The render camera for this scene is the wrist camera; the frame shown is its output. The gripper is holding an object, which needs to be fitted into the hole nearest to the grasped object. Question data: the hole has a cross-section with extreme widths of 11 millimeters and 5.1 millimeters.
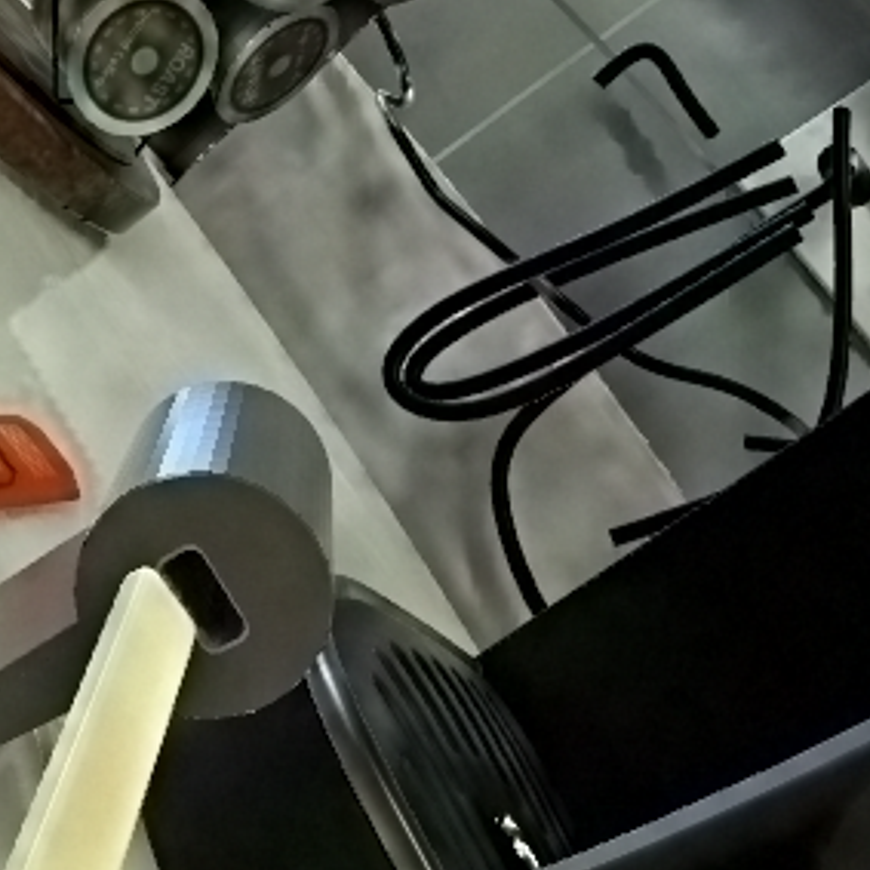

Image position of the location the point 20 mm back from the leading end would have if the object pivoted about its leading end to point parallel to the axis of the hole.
(143, 667)

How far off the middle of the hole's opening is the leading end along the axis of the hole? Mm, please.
8.0 mm

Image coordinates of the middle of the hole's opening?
(202, 599)

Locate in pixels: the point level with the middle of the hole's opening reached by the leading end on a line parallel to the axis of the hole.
(170, 572)

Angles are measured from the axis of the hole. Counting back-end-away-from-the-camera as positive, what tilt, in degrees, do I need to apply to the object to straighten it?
-15 degrees

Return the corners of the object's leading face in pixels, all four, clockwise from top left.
(124, 570), (153, 556), (202, 623), (173, 636)

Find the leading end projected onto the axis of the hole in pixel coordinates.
(197, 624)

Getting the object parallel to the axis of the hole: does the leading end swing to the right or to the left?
Left

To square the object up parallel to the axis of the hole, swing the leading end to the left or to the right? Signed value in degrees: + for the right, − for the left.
-3

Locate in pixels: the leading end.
(163, 596)

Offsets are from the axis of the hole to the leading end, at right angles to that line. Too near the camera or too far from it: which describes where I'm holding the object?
Too near the camera.

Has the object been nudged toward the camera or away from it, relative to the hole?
Toward it

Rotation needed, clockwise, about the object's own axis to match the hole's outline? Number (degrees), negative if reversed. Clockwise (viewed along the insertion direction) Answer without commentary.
1

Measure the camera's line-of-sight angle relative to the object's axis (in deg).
34
